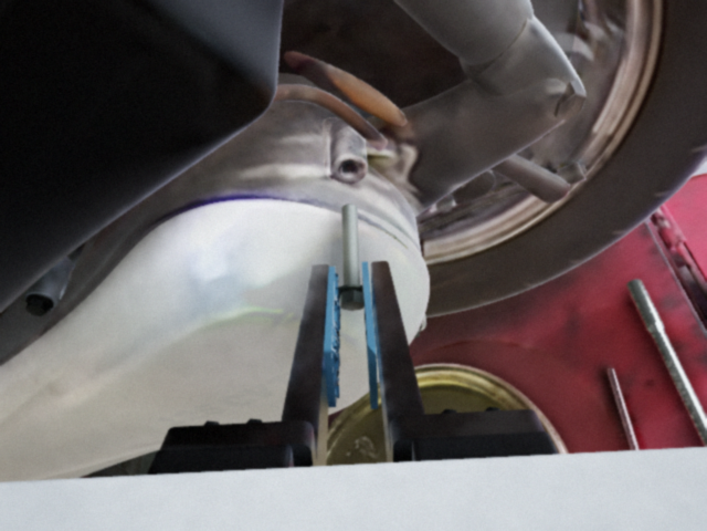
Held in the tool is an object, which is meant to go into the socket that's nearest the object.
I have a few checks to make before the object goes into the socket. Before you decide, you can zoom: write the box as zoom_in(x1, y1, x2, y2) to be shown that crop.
zoom_in(240, 120, 410, 290)
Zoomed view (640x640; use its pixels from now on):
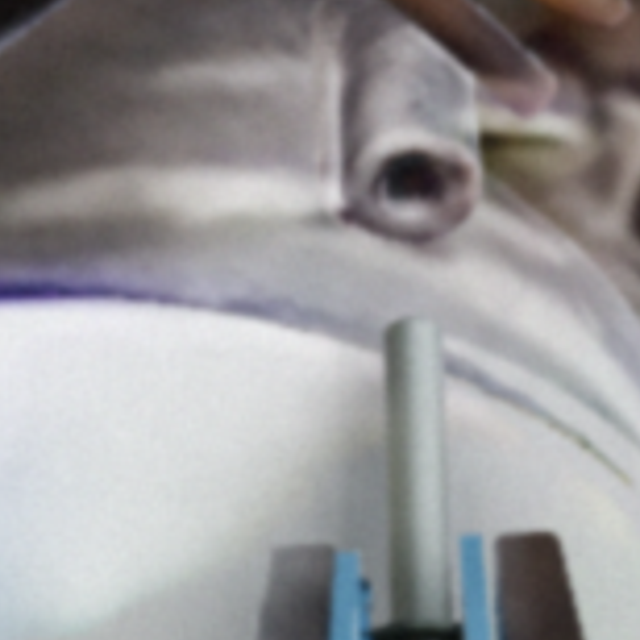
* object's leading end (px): [413, 329]
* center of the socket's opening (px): [411, 191]
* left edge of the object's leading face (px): [382, 330]
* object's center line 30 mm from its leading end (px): [421, 604]
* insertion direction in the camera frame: [-0.03, -0.75, 0.66]
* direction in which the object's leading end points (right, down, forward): [-0.03, -0.91, 0.42]
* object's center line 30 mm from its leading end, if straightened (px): [419, 555]
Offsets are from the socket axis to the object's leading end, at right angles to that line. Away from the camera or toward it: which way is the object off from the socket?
away
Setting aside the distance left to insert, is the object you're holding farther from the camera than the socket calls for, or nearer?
Farther
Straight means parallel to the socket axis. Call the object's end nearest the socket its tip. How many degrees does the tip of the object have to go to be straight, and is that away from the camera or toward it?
17°, away from the camera
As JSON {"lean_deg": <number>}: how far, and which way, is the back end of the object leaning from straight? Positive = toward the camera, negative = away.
{"lean_deg": -17}
